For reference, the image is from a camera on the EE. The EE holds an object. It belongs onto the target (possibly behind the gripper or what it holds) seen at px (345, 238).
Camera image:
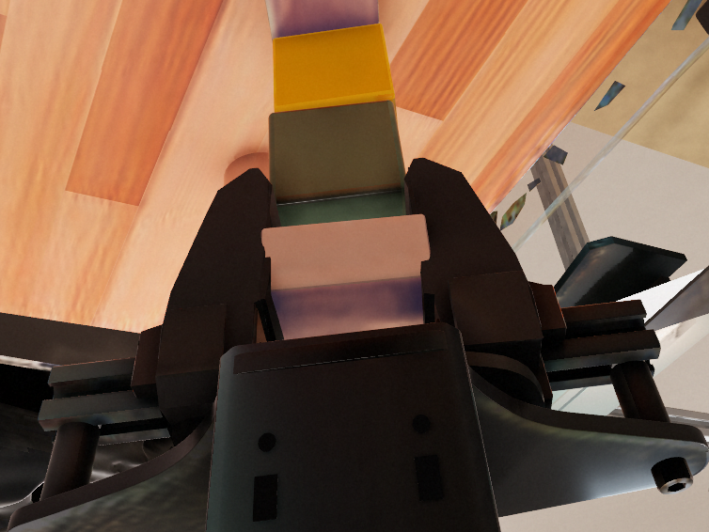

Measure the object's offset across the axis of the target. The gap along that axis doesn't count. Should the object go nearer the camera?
No
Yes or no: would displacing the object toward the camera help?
No
